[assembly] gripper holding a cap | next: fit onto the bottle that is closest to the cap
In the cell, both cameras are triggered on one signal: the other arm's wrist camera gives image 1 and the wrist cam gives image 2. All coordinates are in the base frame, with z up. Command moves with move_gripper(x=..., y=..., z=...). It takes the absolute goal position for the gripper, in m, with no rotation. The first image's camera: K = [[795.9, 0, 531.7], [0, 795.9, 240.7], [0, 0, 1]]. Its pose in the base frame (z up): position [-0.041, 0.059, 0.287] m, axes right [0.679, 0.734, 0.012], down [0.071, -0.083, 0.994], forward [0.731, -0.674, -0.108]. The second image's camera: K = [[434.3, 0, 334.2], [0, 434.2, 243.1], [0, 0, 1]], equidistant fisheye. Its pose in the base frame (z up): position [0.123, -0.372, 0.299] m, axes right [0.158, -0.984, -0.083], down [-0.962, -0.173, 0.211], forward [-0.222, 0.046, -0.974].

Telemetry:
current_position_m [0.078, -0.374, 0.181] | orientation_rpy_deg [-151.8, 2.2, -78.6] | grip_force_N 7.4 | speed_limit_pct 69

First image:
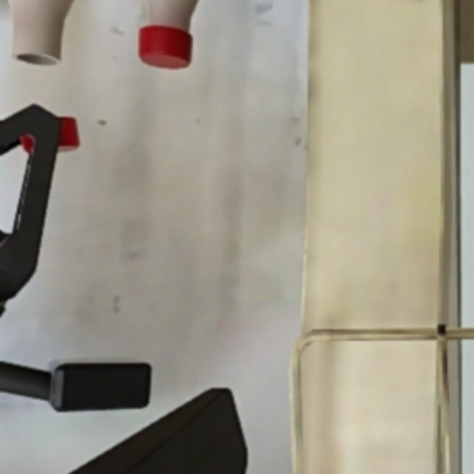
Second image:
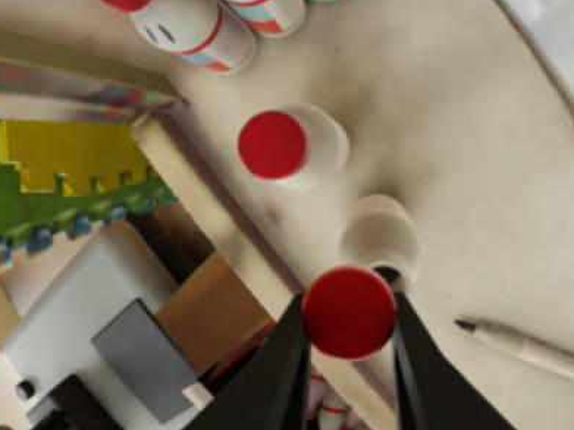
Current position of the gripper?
[0.078, -0.374, 0.181]
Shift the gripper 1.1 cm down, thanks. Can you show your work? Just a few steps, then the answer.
Now at [0.078, -0.374, 0.181]
Move by [0.000, 0.000, -0.011]
x: 0.078 + 0.000 = 0.078
y: -0.374 + 0.000 = -0.374
z: 0.181 - 0.011 = 0.170
=> move_gripper(x=0.078, y=-0.374, z=0.170)
